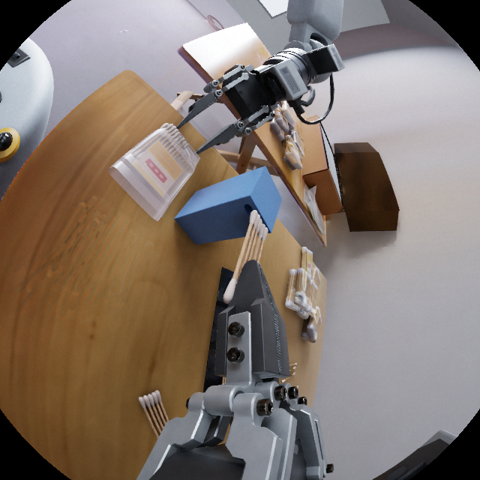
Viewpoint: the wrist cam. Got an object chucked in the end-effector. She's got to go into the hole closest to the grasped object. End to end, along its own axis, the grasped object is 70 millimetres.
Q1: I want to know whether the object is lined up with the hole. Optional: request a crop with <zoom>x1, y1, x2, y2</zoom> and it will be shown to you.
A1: <zoom>200, 190, 300, 290</zoom>
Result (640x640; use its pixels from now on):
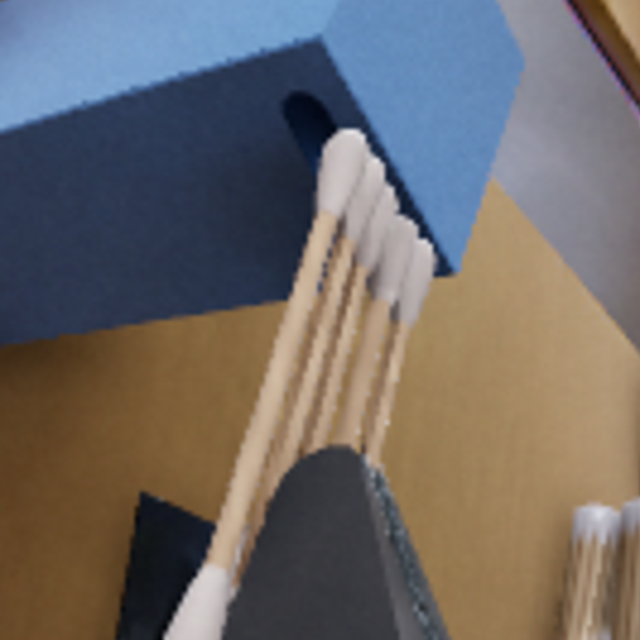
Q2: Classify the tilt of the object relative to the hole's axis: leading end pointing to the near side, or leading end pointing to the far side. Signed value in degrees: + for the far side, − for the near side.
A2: 4
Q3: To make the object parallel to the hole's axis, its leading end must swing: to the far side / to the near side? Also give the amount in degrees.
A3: 4 deg to the near side
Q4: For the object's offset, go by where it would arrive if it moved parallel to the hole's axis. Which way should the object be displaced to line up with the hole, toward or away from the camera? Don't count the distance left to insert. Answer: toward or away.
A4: away
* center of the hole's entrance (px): (334, 166)
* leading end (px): (385, 191)
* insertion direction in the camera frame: [0.33, -0.71, 0.62]
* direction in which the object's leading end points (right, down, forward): [0.24, -0.70, 0.67]
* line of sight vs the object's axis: 41 deg
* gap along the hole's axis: 4.0 mm
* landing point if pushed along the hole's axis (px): (394, 168)
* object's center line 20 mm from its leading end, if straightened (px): (333, 320)
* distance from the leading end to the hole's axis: 7.1 mm
